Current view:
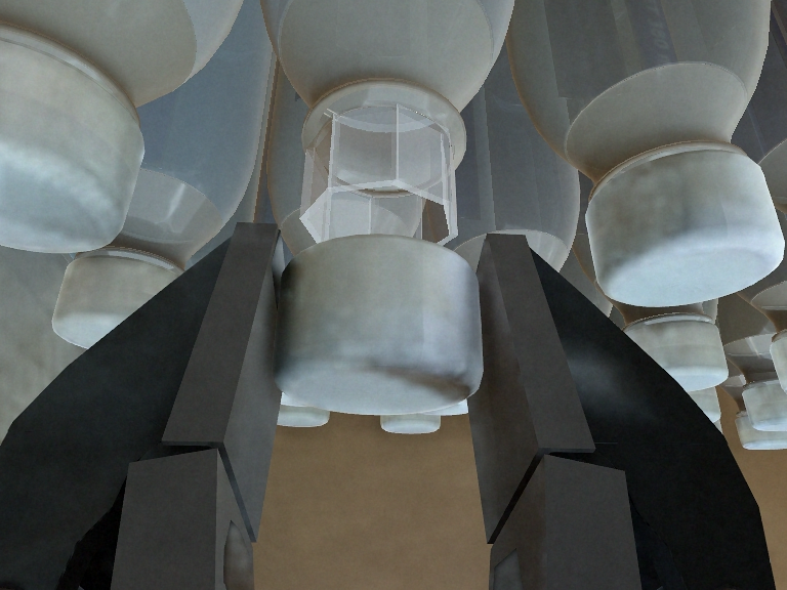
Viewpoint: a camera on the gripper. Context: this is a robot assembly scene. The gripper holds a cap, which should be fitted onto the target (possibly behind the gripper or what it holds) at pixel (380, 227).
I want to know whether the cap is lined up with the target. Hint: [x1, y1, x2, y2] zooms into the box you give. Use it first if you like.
[200, 120, 550, 470]
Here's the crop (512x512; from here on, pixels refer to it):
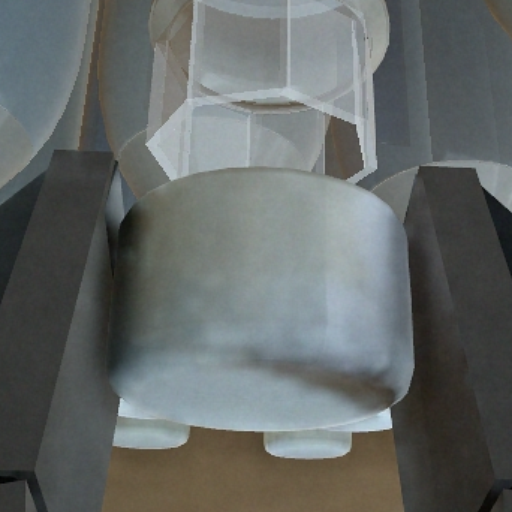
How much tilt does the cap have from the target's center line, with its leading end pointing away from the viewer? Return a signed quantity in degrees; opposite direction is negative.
3
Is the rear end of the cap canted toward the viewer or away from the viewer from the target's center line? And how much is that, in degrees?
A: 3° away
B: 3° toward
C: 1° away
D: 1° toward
B
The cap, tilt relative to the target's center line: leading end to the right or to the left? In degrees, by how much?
0°
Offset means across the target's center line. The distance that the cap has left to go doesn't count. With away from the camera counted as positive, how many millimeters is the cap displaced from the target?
3 mm
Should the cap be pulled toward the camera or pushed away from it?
pulled
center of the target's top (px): [264, 157]
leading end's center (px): [263, 243]
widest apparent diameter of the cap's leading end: 287 px
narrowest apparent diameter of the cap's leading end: 133 px
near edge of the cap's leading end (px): [265, 164]
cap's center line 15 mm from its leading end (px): [260, 370]
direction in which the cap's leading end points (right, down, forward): [0.01, -0.90, 0.44]
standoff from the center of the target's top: 10 mm
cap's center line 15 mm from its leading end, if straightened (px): [260, 372]
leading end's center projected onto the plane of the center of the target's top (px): [264, 169]
